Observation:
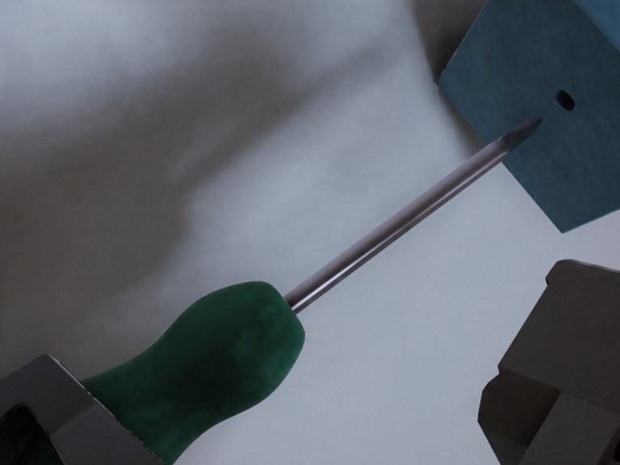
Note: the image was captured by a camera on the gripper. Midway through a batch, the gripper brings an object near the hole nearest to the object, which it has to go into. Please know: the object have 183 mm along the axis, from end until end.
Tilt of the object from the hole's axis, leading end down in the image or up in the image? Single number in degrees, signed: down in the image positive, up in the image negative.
2
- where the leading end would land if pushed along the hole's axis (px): (557, 106)
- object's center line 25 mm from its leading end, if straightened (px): (462, 180)

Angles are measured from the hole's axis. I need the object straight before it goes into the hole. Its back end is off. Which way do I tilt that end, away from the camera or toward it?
Toward the camera.

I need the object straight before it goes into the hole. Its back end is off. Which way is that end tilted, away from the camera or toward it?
Away from the camera.
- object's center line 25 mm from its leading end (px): (460, 178)
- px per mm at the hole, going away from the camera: 2.4
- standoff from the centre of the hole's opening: 5.2 mm
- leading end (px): (541, 118)
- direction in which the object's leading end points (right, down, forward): [0.80, -0.58, 0.14]

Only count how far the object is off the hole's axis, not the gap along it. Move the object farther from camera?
No

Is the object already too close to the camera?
No
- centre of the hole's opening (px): (564, 100)
